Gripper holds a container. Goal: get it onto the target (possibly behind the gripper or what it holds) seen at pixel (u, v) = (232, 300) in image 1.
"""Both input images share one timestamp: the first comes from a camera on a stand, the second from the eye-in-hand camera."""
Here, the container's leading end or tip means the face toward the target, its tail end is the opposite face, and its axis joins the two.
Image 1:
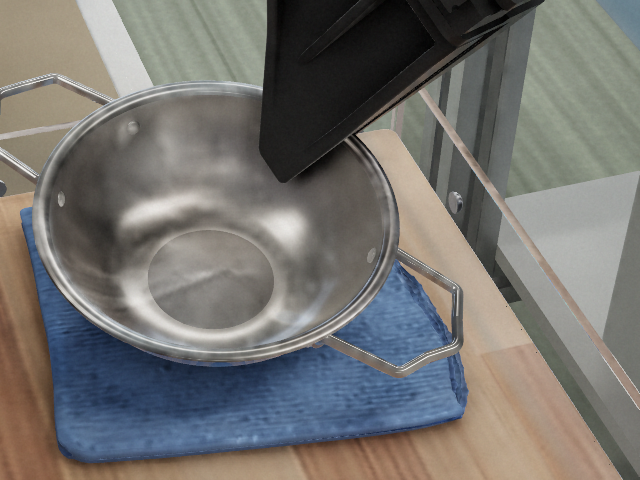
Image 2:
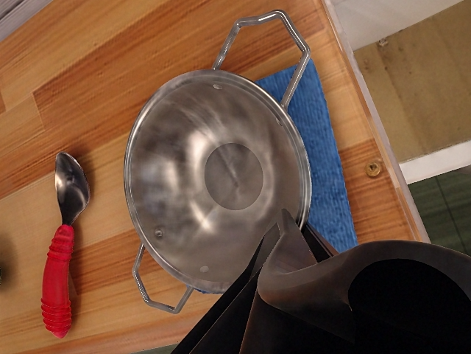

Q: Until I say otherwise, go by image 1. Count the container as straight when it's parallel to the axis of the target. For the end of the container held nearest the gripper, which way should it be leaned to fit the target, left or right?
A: left
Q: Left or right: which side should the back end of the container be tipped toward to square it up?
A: Left
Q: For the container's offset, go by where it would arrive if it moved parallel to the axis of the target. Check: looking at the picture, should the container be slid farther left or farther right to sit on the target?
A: Farther right
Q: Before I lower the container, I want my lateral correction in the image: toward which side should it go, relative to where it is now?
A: The right.
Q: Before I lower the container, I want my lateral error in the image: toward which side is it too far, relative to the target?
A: The left.
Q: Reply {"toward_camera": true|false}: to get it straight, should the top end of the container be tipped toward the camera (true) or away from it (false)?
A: {"toward_camera": false}
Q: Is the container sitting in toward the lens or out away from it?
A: in
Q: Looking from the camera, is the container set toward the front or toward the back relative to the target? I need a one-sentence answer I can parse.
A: It is set toward the front.
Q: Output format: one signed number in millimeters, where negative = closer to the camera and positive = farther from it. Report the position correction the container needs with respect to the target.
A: 2.6
